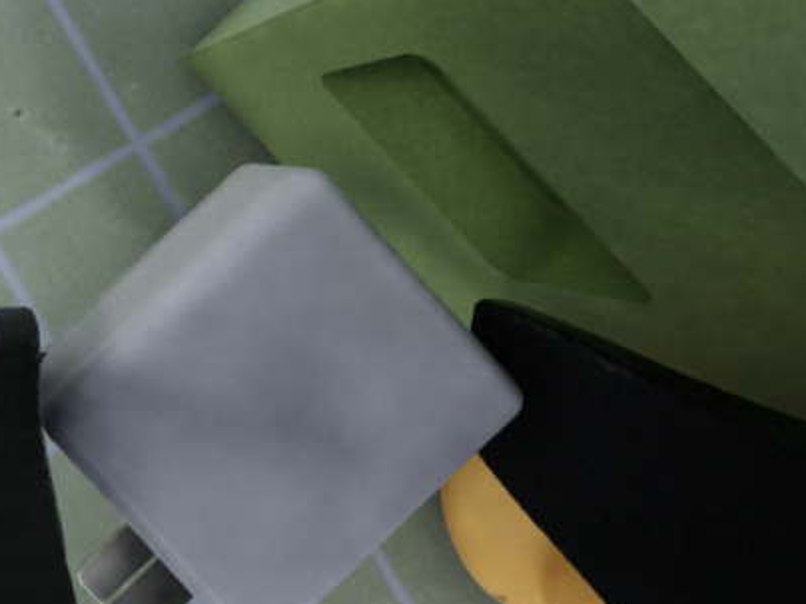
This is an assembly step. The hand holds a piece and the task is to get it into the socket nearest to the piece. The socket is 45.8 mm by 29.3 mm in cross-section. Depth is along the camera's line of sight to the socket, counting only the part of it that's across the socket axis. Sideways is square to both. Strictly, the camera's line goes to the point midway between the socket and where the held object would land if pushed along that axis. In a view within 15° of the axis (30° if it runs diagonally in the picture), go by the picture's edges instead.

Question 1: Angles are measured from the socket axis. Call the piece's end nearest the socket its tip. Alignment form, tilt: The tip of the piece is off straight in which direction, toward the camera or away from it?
The tip is off straight by 2° toward the camera.
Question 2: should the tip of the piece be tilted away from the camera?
yes
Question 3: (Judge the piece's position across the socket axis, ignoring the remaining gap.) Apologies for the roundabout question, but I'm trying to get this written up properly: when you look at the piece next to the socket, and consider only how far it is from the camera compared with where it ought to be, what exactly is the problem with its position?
It's too far from the camera
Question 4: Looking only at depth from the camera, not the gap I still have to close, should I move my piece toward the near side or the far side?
Toward the near side.
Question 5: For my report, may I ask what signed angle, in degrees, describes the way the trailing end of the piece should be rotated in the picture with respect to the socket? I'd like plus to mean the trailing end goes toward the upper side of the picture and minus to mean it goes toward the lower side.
-2°
